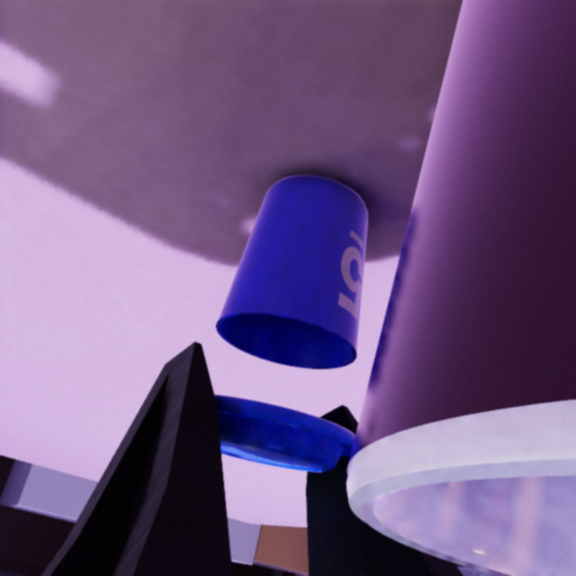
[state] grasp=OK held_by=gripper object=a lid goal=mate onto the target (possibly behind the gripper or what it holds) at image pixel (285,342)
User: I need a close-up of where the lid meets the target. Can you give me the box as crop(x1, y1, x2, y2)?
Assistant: crop(80, 220, 430, 570)
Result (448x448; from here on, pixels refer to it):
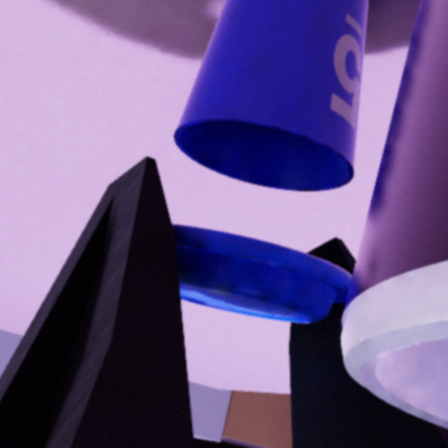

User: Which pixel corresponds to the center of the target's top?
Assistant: [263, 157]

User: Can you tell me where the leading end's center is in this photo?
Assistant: [237, 255]

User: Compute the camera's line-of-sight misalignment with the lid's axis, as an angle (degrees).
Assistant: 81.1°

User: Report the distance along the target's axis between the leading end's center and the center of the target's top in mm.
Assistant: 17.8 mm

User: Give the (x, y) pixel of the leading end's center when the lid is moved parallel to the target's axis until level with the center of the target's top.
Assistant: [261, 150]

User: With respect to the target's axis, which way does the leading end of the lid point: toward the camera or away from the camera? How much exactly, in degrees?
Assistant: toward, 3.9°

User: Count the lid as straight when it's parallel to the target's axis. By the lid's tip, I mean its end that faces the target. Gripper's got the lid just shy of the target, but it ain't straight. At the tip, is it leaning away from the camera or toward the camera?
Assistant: Toward

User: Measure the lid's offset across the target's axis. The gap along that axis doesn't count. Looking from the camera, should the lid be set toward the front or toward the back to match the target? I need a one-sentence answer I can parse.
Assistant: It should be set toward the back.

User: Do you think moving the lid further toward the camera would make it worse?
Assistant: Yes

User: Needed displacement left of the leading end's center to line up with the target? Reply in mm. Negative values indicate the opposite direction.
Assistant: -0.5
